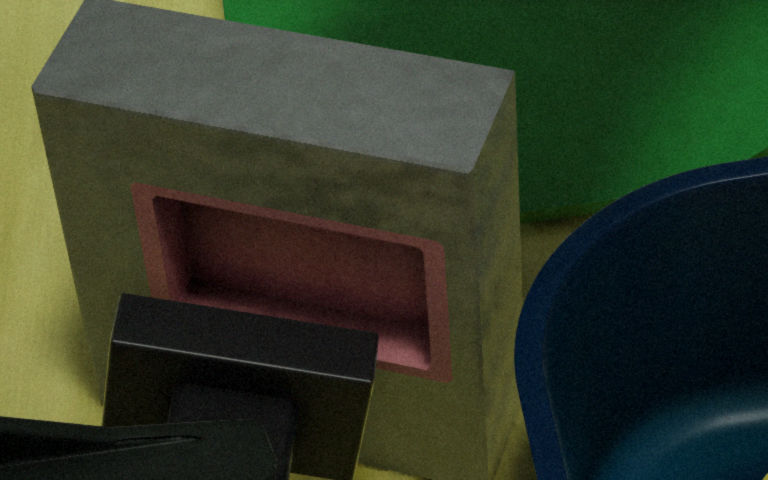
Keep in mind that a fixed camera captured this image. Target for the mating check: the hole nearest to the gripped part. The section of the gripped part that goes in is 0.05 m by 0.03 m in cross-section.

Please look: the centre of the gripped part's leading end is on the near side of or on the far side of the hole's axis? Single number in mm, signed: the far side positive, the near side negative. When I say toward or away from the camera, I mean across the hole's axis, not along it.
7.7
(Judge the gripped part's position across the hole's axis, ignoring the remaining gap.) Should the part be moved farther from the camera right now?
No
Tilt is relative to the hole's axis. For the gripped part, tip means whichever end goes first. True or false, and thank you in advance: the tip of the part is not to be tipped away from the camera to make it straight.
True
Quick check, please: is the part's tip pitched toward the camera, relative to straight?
No
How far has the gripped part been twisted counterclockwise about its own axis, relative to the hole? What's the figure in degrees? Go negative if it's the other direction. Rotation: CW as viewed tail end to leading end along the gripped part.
-11.2
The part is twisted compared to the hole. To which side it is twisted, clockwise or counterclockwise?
Clockwise
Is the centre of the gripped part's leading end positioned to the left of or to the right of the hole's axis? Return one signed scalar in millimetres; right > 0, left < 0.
-2.3
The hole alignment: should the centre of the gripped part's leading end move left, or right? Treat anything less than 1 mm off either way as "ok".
Right
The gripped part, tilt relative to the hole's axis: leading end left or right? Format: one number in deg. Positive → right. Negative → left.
-11.9
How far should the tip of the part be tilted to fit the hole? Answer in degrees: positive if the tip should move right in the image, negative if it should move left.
+11.9°
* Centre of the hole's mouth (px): (293, 284)
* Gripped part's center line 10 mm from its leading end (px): (236, 400)
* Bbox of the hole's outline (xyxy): [151, 194, 431, 371]
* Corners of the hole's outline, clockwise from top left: (151, 194), (422, 248), (431, 371), (173, 317)
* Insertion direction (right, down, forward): [0.31, -0.70, 0.65]
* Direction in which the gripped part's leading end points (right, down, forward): [0.08, -0.69, 0.72]
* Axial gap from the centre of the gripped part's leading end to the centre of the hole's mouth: 16.8 mm
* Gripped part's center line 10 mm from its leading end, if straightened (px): (224, 400)
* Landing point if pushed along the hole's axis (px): (272, 300)
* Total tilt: 14.1°
